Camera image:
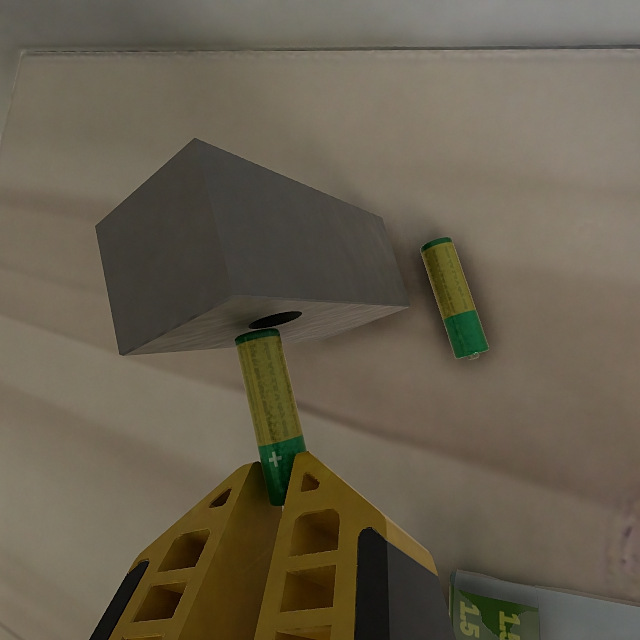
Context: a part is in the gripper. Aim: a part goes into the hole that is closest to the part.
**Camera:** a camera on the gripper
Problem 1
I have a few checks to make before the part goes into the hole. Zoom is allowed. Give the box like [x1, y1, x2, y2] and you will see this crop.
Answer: [120, 290, 400, 570]
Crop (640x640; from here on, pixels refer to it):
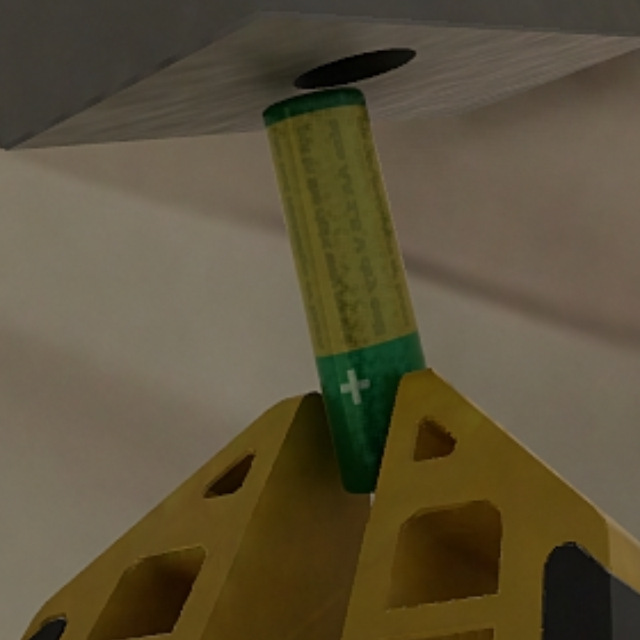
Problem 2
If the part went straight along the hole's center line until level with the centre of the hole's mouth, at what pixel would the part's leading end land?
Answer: (307, 81)
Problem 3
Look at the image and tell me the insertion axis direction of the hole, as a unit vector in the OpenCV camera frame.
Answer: [-0.27, -0.95, 0.18]
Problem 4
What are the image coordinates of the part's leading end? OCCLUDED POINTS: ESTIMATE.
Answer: (311, 96)
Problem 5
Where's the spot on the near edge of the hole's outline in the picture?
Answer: (353, 55)
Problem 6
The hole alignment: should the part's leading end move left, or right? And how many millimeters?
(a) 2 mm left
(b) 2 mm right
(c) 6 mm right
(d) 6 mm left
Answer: c
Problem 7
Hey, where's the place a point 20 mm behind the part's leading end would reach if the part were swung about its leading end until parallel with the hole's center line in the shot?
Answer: (348, 244)
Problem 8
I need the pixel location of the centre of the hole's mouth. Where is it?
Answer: (355, 69)
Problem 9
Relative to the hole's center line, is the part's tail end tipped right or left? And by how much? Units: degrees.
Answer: 1 deg left
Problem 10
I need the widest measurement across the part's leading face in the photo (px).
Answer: 104
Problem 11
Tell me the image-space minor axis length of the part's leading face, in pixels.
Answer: 17
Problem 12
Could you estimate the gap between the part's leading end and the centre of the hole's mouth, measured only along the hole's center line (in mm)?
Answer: 2
